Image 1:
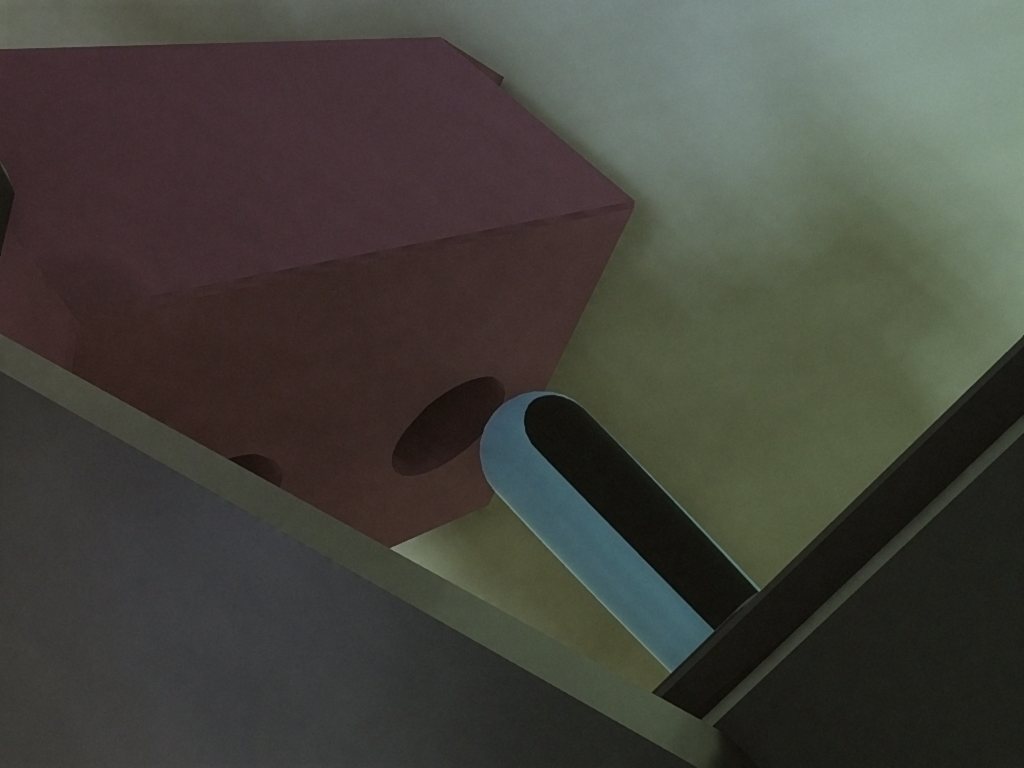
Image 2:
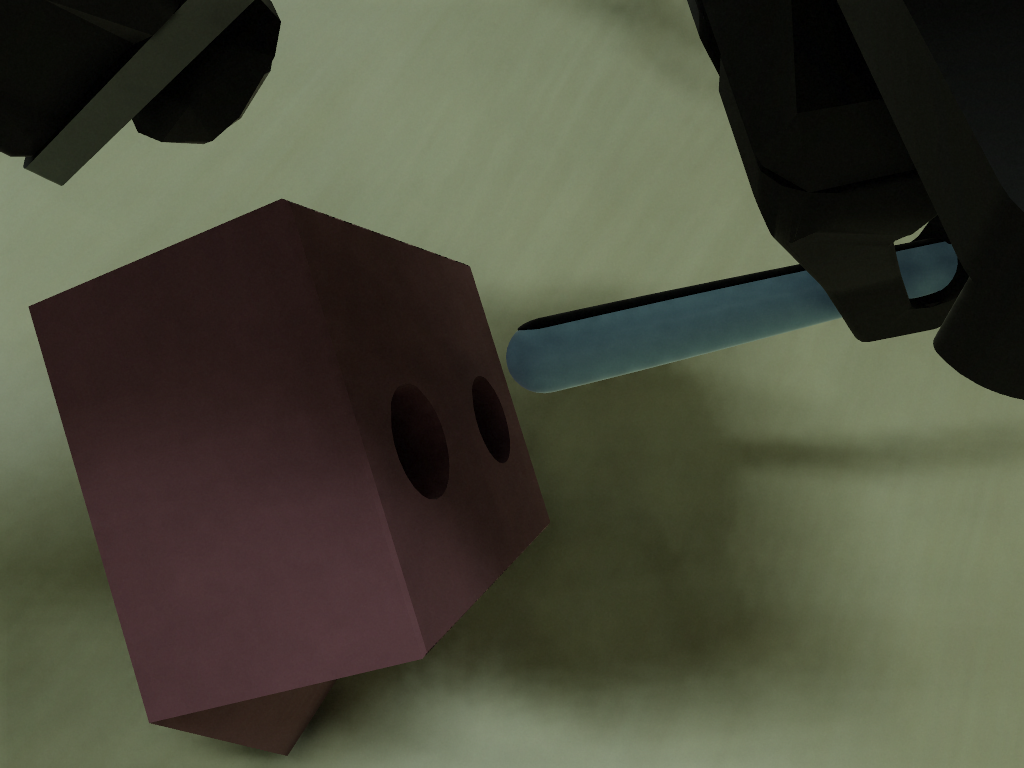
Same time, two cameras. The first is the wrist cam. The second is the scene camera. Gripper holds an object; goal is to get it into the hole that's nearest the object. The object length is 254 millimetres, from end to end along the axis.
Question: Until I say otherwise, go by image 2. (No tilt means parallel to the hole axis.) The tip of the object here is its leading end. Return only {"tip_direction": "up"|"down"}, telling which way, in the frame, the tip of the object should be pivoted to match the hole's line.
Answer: {"tip_direction": "down"}
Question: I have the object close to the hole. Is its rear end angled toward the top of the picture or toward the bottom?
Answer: Bottom
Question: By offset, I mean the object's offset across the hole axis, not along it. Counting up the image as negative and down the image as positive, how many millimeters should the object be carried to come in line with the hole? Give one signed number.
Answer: +8 mm
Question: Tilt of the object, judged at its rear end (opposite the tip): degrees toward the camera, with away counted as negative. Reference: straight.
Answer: -6°
